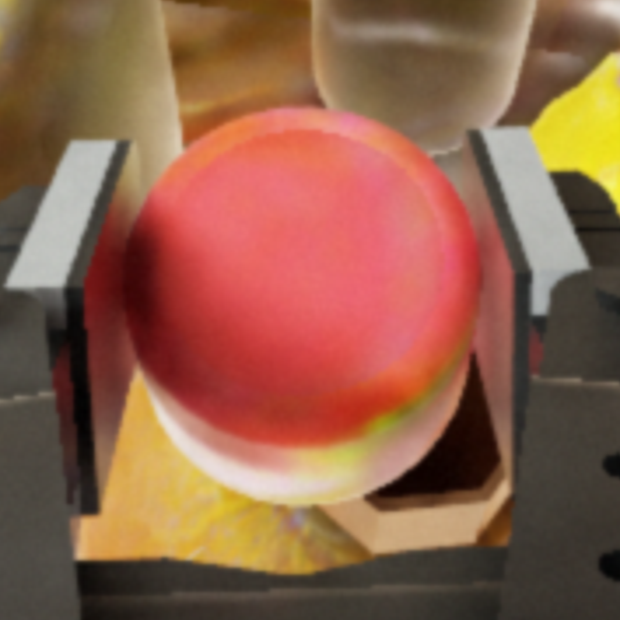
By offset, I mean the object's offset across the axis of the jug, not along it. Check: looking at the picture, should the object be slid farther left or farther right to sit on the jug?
Farther right
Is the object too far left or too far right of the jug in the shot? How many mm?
Left, 12.6 mm
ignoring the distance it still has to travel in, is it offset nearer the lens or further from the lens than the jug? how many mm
further from the lens, 0.9 mm
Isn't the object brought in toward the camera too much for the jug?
No
